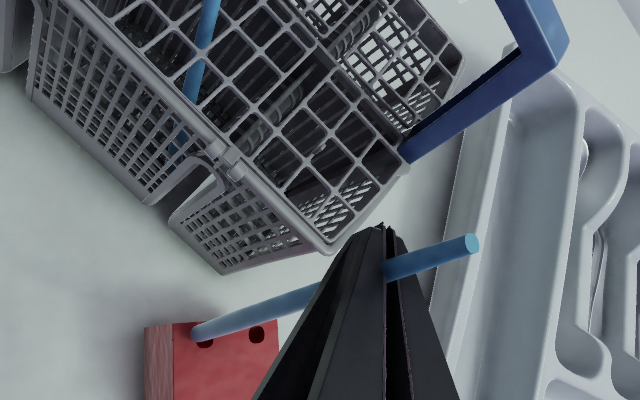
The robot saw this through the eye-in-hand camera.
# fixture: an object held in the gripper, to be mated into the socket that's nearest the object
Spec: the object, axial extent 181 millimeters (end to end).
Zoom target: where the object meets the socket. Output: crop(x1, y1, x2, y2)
crop(150, 280, 250, 380)
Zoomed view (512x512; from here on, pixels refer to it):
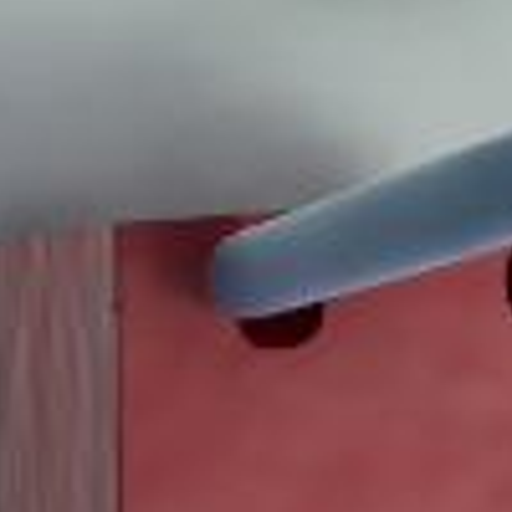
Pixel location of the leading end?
[247, 276]
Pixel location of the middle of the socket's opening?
[280, 301]
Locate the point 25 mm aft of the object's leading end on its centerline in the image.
[325, 250]
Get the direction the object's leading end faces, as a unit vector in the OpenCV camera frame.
[-0.44, 0.30, 0.85]
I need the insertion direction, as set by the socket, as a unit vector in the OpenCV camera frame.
[-0.50, 0.23, 0.83]
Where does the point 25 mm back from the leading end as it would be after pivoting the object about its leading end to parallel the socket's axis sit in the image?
[345, 268]
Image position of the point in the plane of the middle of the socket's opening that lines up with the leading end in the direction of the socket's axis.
[233, 277]
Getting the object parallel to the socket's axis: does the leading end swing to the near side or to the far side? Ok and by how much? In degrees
Near side, 4°
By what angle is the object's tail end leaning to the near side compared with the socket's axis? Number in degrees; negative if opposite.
4
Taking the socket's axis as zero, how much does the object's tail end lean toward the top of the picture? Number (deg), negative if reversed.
4
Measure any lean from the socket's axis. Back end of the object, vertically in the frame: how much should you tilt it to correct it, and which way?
4°, down
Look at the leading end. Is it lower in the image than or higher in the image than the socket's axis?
Higher
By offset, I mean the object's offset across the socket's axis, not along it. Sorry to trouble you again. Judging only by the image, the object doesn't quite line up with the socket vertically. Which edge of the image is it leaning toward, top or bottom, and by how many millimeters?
Top, 2.4 mm
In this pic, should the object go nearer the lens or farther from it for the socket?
Farther
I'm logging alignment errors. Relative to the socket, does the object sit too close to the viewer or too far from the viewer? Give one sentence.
It sits too close to the viewer.
